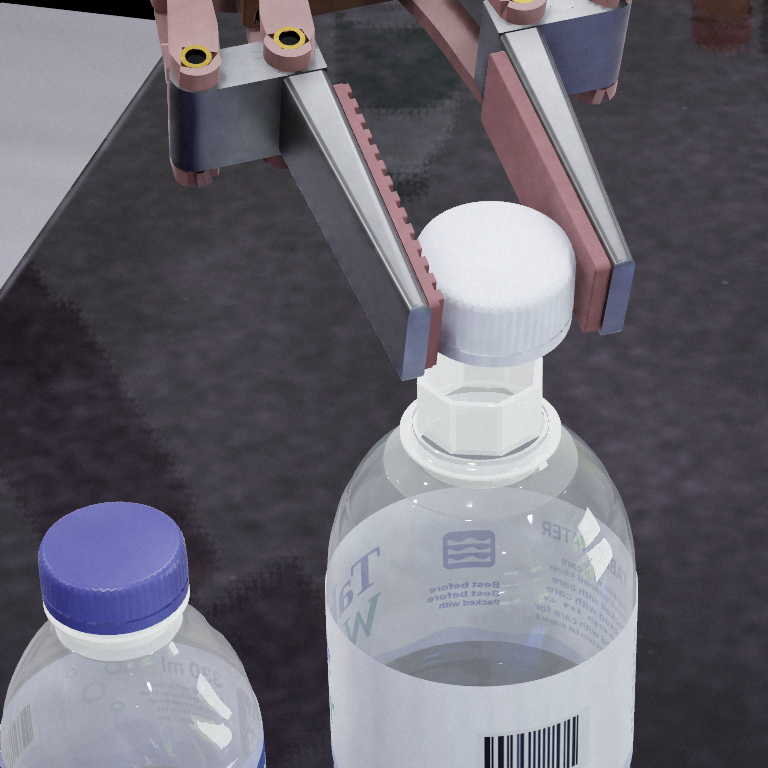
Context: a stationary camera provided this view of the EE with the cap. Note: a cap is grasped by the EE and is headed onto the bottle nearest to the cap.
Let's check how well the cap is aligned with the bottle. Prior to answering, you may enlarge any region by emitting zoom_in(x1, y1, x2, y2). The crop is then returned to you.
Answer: zoom_in(380, 180, 640, 440)
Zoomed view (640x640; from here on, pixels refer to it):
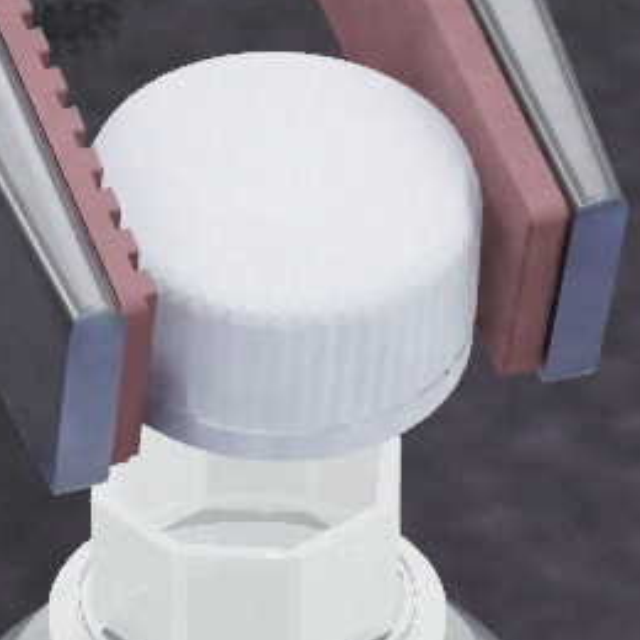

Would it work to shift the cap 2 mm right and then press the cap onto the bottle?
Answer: Not yet. That move goes the wrong way. Swing the cap's top 3 deg left and 9 deg farther from the camera, pivoting on its bottom. Shift the cap 2 mm left. Then slide it straight on.
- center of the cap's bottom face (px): [273, 321]
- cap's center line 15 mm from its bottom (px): [282, 175]
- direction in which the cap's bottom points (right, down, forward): [-0.02, 0.71, 0.71]
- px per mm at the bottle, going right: 12.9
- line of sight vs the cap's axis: 46 deg
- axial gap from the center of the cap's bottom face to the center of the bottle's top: 14 mm
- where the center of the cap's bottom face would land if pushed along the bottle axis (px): [274, 474]
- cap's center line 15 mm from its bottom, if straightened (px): [273, 155]
